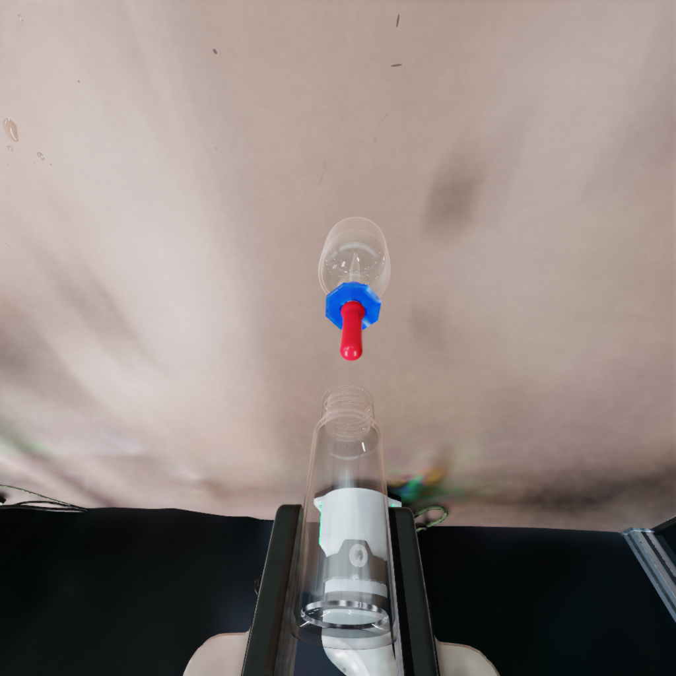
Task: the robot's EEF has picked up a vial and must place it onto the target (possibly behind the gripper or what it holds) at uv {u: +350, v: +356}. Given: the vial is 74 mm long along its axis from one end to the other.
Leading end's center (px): [347, 401]
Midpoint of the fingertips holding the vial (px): [345, 524]
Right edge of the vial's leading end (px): [374, 402]
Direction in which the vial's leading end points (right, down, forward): [0.04, -0.56, 0.83]
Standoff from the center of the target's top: 34 mm
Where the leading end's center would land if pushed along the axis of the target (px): [350, 348]

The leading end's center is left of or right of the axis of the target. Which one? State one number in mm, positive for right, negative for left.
0

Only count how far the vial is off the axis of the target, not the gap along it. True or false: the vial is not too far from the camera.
True

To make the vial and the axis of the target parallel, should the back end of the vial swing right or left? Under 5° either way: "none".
none

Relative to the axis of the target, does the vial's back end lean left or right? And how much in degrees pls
Right, 1°

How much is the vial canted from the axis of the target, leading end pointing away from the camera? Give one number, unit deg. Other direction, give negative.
7

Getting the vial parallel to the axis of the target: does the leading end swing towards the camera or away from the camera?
Towards
